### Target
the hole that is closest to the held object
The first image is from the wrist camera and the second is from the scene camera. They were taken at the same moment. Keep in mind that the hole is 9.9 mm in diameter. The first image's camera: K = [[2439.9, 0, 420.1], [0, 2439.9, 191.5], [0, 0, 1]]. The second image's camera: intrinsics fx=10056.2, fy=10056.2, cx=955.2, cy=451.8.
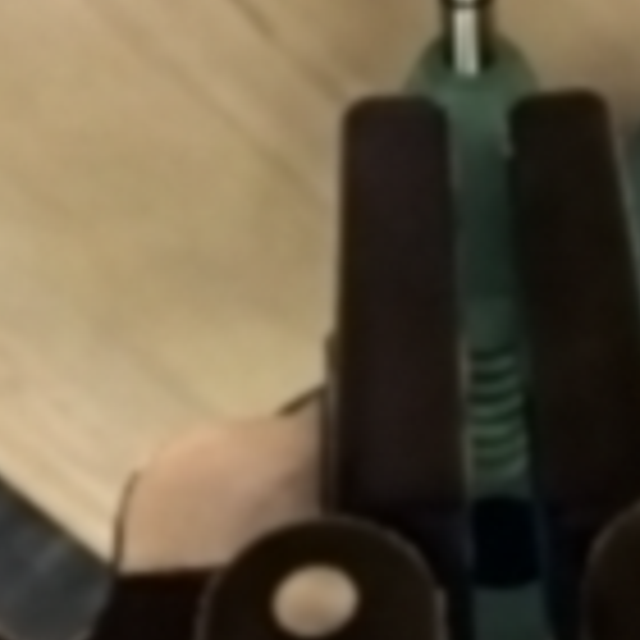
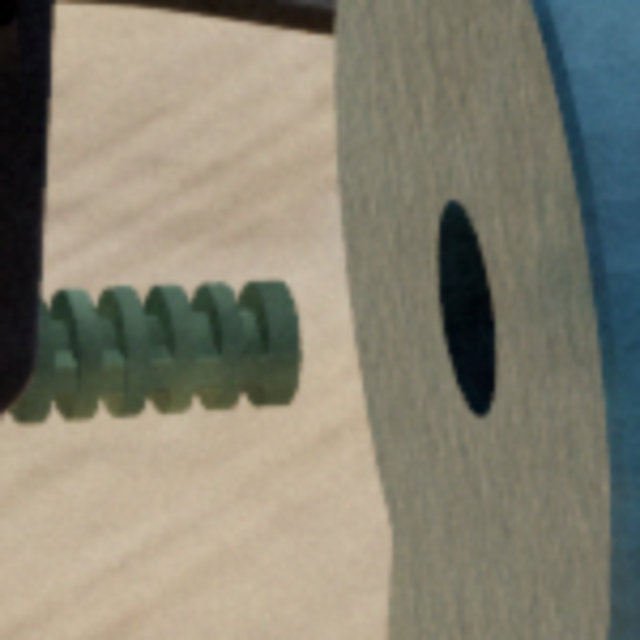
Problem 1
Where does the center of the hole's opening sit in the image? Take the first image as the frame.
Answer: (499, 541)
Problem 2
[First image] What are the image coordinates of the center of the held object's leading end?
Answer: (489, 453)
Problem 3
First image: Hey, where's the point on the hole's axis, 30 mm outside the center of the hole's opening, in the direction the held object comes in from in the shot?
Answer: (489, 218)
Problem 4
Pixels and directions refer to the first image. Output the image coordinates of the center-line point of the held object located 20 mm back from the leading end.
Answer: (479, 250)
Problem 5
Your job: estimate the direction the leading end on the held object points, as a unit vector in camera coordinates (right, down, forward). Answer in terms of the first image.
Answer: [0.05, 0.75, 0.66]
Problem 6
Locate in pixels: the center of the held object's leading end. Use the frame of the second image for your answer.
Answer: (285, 342)
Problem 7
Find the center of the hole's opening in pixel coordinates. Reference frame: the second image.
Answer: (466, 308)
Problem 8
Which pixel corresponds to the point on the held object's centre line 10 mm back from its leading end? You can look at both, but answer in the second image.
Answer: (68, 354)
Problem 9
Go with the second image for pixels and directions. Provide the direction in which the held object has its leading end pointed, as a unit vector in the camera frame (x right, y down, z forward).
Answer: [0.94, -0.06, 0.33]
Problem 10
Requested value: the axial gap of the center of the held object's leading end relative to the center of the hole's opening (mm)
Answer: 8.6
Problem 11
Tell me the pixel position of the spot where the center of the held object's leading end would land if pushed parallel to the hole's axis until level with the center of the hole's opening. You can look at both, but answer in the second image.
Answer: (469, 317)
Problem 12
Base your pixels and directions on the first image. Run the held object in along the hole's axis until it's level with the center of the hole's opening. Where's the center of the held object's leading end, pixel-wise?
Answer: (492, 539)
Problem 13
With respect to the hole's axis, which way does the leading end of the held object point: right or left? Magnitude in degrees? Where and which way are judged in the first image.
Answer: 1° right
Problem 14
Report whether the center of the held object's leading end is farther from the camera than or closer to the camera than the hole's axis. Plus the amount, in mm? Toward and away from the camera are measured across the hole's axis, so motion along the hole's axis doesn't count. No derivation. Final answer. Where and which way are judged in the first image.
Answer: 0.2 mm farther
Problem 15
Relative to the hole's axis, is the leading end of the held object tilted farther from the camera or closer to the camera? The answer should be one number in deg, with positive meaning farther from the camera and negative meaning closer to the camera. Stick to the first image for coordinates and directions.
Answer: +5
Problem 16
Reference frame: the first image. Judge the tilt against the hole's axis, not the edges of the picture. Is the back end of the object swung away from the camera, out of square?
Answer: No
